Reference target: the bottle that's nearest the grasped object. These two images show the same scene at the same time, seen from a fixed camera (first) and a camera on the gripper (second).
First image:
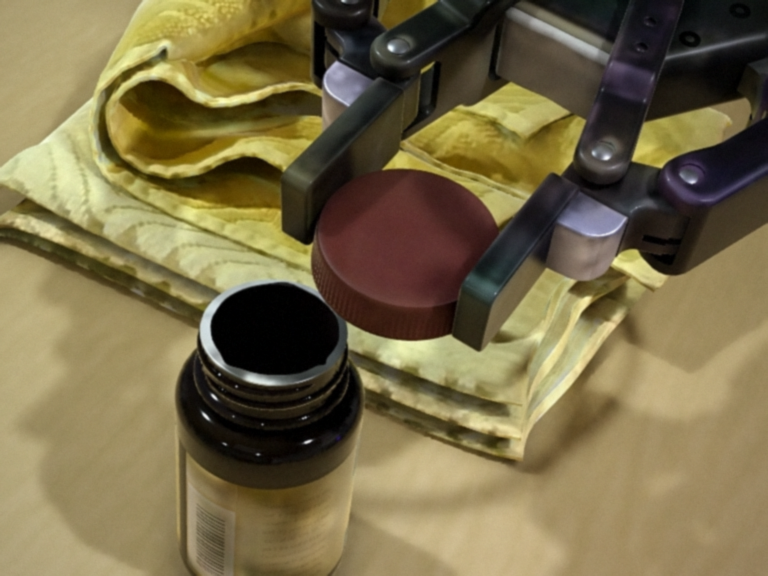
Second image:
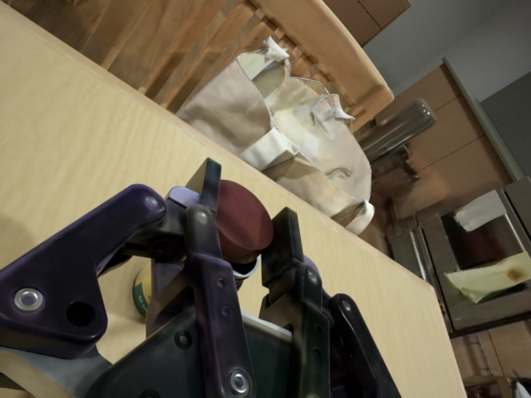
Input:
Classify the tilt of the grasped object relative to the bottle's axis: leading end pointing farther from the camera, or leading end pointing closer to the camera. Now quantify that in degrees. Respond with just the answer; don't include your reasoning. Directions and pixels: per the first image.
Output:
farther, 8°
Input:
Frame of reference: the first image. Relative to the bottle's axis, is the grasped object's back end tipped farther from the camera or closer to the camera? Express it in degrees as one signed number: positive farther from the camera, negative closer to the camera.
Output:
-8
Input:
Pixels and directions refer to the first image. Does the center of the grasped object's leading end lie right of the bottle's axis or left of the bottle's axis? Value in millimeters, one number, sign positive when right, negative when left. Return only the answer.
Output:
28.1
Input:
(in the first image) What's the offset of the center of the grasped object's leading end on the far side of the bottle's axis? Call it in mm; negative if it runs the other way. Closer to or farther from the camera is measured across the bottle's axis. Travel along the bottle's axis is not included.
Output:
-1.4
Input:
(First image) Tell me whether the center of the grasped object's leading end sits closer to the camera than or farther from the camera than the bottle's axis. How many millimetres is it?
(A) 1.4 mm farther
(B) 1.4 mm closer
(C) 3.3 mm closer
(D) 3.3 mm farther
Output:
B
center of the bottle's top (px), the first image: [274, 329]
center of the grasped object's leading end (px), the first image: [404, 266]
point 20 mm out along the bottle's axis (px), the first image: [278, 266]
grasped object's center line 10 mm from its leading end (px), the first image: [409, 236]
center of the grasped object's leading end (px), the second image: [228, 225]
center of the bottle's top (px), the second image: [237, 247]
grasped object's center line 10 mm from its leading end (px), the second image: [240, 213]
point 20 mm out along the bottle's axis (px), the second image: [260, 233]
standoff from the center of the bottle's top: 25.6 mm
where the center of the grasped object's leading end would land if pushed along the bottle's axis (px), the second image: [197, 246]
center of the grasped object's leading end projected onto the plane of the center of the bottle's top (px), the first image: [392, 345]
